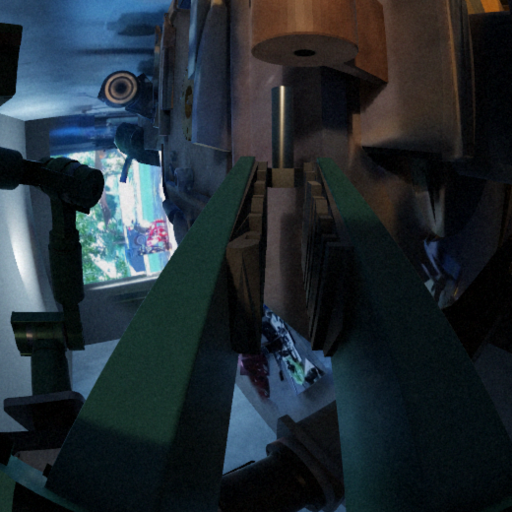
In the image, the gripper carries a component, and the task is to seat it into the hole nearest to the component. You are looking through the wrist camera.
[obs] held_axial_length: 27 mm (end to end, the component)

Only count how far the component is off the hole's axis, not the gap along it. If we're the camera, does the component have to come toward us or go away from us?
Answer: away from us
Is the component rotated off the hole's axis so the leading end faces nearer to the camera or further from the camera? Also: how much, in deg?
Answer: 3° further
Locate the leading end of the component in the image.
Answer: (282, 88)
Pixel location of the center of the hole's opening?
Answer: (304, 53)
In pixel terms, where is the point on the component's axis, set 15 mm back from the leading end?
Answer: (282, 142)
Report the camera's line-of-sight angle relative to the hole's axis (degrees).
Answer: 72
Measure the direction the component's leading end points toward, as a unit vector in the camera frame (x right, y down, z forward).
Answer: [-0.01, -0.98, -0.19]
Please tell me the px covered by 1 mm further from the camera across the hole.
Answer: 1.0
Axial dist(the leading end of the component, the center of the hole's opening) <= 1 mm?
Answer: No
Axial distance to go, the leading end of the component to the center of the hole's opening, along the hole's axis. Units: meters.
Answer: 0.0122 m
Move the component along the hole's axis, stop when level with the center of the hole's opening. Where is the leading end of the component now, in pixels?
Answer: (281, 47)
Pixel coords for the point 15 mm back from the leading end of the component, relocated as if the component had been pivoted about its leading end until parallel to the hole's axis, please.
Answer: (282, 142)
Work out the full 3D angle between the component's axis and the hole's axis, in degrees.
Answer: 3
